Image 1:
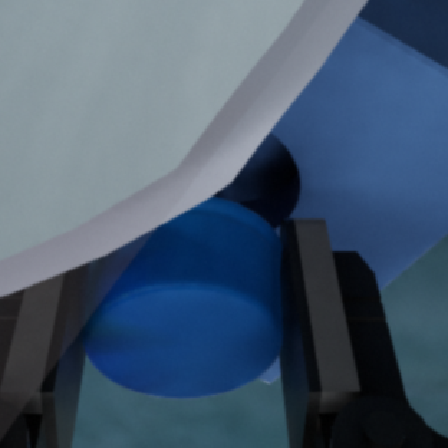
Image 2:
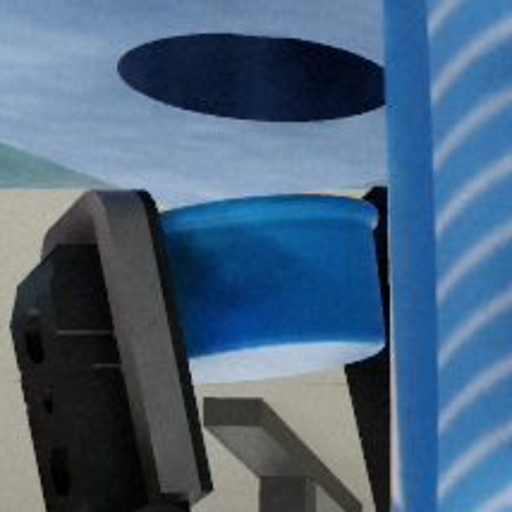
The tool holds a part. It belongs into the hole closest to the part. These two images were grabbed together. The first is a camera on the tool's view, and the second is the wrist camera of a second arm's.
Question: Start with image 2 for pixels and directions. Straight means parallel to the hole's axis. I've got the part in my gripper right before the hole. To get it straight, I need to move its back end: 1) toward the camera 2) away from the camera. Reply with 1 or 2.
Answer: 1

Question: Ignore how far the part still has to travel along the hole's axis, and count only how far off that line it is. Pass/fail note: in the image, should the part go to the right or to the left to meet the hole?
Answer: To the right

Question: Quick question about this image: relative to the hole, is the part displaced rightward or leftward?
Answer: It's displaced leftward.

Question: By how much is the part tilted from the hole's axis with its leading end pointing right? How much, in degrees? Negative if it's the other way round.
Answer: -10

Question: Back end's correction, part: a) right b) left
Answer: b

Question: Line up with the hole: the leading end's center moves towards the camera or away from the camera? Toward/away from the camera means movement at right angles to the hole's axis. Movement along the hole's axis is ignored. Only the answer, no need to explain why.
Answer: Towards

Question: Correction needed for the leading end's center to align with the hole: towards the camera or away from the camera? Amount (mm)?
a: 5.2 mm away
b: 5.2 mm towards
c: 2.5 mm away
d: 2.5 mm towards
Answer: d
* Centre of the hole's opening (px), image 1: [205, 177]
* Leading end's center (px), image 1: [185, 257]
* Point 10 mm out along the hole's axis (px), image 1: [194, 218]
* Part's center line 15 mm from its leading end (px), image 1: [183, 333]
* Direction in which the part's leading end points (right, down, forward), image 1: [-0.04, -0.64, 0.77]
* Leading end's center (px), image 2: [244, 218]
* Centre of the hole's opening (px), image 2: [258, 79]
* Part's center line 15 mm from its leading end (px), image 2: [261, 342]
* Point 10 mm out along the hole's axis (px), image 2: [256, 161]
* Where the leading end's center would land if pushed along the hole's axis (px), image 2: [247, 84]
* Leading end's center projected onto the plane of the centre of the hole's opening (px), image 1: [203, 188]
